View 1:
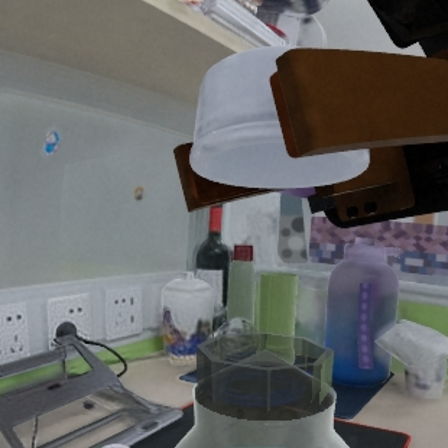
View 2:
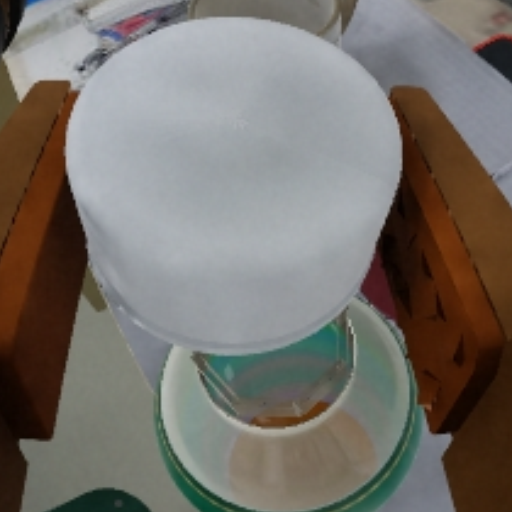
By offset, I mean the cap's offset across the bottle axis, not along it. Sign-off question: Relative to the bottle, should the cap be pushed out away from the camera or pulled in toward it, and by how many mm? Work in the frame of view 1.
Out away from the camera, 1.7 mm
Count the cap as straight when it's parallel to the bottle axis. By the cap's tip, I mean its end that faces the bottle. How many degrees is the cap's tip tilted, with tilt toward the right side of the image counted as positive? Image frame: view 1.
4°
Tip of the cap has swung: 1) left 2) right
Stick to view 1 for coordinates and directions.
2
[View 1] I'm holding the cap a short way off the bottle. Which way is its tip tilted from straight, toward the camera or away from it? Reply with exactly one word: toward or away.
toward
